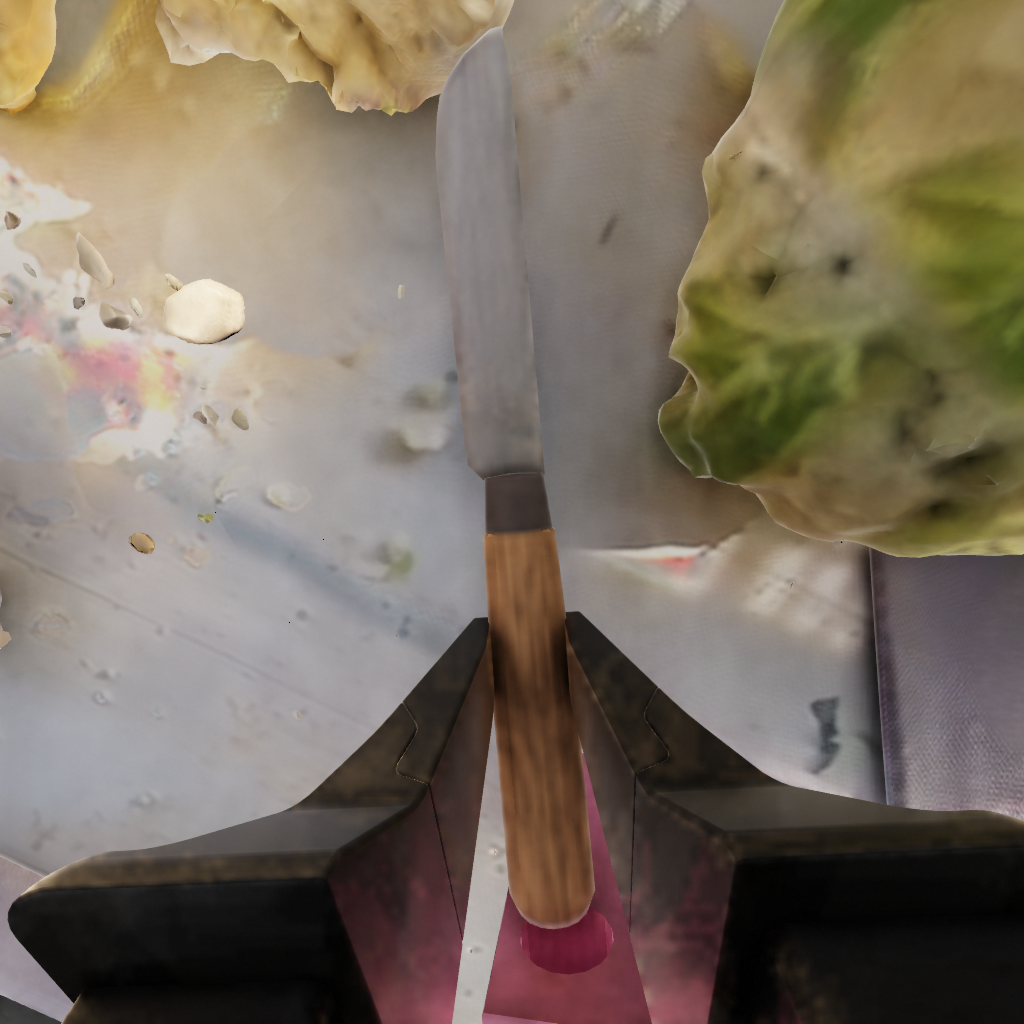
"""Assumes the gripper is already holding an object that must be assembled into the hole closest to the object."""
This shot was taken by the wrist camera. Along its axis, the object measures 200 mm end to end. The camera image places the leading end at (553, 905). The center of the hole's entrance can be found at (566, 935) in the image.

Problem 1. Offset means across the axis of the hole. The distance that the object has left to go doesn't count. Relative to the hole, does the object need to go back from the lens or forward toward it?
Forward toward the lens, 4.9 mm.
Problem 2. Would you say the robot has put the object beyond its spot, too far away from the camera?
Yes
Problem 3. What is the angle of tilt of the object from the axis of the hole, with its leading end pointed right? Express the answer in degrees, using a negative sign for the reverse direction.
0
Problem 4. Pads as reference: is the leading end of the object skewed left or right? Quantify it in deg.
right, 1°
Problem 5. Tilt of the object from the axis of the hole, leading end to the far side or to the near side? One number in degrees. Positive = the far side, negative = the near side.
1
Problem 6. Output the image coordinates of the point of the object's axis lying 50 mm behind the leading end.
(535, 718)
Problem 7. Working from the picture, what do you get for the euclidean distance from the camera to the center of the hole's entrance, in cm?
14.9 cm
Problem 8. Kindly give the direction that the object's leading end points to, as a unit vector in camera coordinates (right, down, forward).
[0.10, 0.99, 0.10]
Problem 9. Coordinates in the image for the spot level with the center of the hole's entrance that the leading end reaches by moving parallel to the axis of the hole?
(554, 916)
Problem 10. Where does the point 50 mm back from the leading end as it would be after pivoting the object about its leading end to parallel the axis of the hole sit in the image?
(537, 716)
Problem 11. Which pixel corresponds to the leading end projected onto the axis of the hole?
(565, 924)
